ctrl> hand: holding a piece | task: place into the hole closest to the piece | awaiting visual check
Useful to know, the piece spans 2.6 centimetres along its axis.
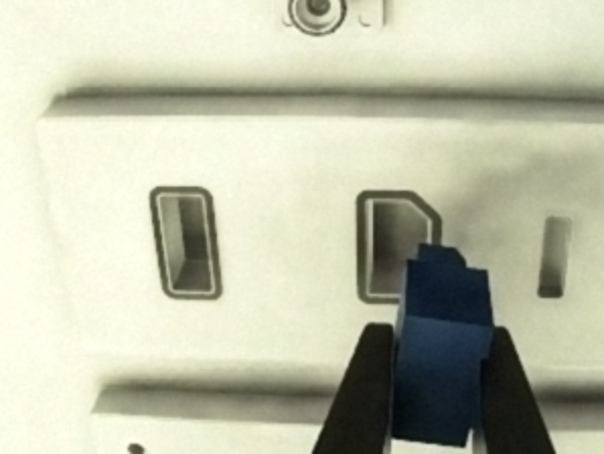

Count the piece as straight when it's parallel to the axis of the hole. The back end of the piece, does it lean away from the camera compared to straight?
No

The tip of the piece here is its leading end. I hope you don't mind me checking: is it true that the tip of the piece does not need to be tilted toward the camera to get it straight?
No

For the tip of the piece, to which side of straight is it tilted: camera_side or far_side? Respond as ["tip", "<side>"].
["tip", "far_side"]

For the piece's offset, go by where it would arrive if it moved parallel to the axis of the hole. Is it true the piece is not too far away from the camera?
No

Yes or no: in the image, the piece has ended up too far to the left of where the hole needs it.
No

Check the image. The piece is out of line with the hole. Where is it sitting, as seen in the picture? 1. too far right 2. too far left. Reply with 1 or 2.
1

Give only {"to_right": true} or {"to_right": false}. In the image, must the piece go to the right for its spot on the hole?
{"to_right": false}
